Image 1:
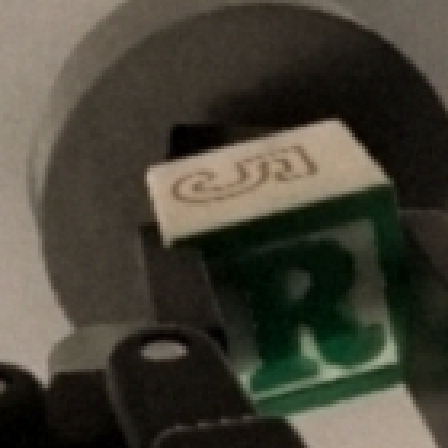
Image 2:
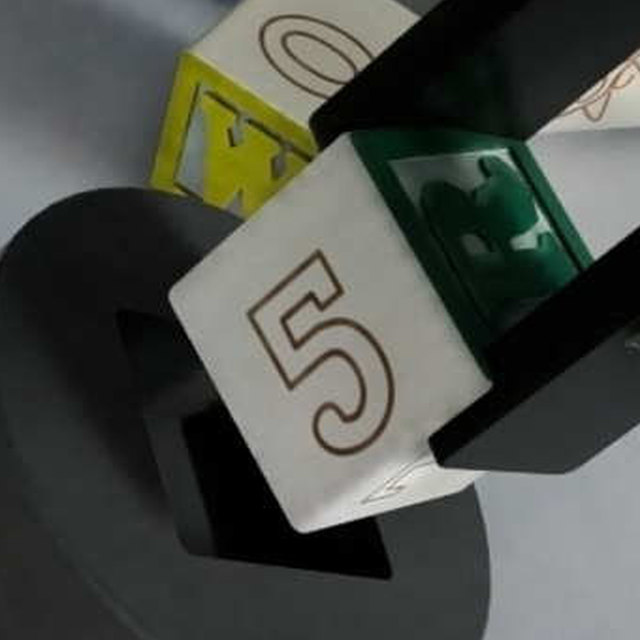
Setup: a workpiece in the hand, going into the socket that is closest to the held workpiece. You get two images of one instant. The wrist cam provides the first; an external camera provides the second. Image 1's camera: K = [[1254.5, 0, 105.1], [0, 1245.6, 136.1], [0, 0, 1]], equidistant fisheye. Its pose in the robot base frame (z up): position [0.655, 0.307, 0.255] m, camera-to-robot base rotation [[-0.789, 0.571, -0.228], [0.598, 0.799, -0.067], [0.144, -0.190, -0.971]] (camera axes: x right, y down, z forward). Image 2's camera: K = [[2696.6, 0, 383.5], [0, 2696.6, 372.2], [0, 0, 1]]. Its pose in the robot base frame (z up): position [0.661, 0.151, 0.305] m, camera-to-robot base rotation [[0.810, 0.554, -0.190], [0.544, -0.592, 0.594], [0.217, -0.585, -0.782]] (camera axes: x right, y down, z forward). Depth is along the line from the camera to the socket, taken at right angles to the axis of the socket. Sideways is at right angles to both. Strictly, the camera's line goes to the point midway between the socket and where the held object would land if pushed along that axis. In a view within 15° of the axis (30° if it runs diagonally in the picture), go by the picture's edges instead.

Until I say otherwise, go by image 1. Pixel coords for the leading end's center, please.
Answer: (263, 232)

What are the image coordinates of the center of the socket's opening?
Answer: (259, 219)

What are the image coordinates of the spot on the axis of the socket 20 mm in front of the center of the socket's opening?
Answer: (283, 265)

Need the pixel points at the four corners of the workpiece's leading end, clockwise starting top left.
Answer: (142, 167), (339, 115), (376, 292), (189, 342)

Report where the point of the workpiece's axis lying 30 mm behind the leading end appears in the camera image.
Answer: (299, 312)

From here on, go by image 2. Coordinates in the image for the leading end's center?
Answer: (315, 395)

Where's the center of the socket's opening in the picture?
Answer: (255, 445)

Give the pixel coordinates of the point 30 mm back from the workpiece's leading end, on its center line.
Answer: (498, 248)

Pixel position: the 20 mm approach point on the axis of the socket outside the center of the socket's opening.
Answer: (367, 351)

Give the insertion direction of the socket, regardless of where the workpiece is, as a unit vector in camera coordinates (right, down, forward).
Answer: [-0.63, 0.53, 0.56]

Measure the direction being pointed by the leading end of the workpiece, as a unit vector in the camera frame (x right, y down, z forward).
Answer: [-0.64, 0.51, 0.57]

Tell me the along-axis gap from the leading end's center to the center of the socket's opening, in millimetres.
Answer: 13 mm

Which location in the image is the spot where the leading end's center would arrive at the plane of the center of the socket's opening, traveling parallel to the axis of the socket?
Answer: (241, 457)

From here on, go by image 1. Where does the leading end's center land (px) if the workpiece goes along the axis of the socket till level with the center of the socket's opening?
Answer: (248, 203)

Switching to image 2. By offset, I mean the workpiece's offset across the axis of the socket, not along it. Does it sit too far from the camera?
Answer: No.

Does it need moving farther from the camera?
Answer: Yes.

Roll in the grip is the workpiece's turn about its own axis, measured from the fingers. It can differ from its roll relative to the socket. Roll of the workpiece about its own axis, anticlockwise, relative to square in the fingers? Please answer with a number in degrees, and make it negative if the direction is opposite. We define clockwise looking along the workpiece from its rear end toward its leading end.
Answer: 13

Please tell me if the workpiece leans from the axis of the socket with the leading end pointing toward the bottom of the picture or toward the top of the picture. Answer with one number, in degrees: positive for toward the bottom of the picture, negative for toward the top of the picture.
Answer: -1

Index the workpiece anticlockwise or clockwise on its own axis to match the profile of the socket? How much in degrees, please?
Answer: Clockwise, 18°

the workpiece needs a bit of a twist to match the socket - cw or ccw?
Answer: cw
